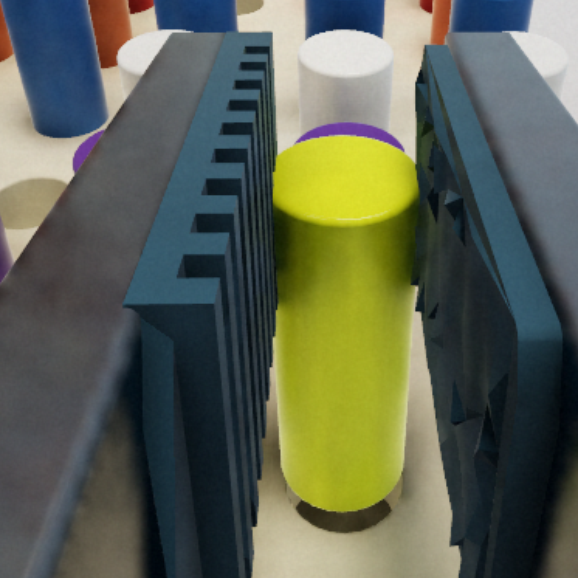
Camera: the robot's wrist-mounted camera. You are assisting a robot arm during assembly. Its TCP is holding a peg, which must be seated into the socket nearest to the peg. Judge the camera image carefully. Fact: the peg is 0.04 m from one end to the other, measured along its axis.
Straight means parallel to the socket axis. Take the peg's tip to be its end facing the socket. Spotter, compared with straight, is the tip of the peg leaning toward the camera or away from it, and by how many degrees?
Toward the camera, 3°
